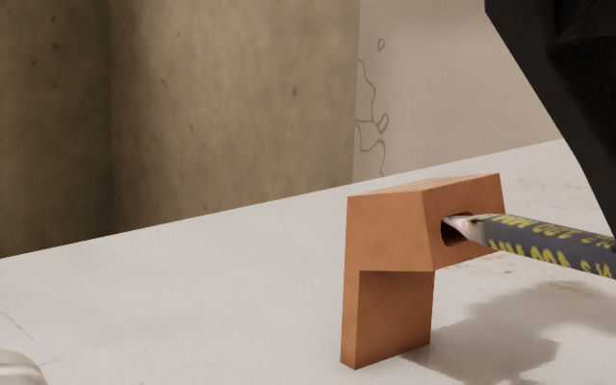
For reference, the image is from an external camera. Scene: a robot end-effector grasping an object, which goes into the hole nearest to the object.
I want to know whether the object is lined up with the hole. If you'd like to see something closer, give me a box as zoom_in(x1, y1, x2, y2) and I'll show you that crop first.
zoom_in(336, 70, 616, 350)
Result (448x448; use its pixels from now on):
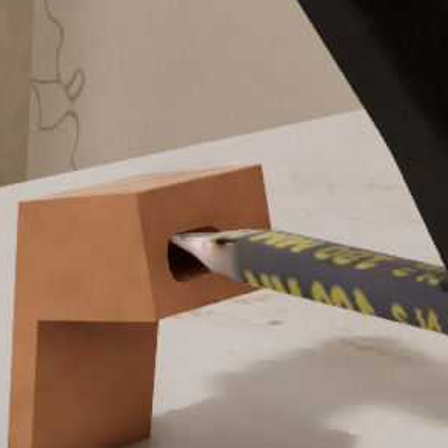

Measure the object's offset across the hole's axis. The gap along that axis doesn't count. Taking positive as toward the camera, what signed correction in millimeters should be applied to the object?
-8.0 mm

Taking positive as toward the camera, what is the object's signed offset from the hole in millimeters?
+8.0 mm

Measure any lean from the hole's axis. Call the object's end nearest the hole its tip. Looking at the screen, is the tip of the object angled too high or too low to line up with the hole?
Too high

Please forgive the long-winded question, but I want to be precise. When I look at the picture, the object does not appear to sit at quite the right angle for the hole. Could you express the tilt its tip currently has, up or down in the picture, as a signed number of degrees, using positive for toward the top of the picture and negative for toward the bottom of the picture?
+12°

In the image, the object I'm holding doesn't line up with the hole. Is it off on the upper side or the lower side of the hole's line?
upper

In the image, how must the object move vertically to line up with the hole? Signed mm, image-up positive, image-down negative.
-3.1 mm

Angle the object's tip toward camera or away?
away
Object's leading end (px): [180, 237]
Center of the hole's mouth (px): [196, 254]
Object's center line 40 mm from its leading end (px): [362, 281]
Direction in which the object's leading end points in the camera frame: [-0.61, -0.15, 0.77]
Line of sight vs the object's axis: 47°
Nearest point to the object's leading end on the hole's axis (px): [212, 253]
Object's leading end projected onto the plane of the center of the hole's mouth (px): [164, 238]
